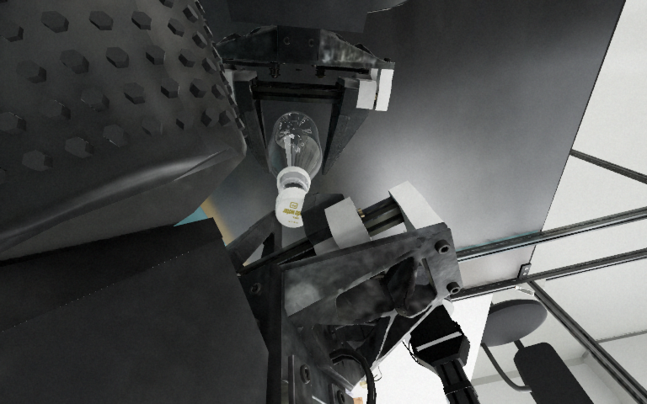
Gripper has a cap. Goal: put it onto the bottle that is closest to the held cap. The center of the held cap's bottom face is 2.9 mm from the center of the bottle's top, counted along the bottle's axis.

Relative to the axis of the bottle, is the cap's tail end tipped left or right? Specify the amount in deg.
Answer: 1.3° right
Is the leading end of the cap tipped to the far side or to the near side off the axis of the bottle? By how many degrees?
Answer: 4.0° to the far side
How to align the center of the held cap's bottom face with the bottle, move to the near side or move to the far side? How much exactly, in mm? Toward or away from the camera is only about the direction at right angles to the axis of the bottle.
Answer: 7 mm to the near side
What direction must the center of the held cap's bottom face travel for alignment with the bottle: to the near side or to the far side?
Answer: Near side
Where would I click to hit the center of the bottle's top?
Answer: [293, 193]
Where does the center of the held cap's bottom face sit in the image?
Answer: [293, 202]
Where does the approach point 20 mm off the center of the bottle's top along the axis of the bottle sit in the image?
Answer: [292, 206]
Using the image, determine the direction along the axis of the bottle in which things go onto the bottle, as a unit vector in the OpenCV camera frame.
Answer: [-0.09, -0.54, 0.84]
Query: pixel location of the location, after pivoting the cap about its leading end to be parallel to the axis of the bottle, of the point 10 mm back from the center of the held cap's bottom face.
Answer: [293, 208]
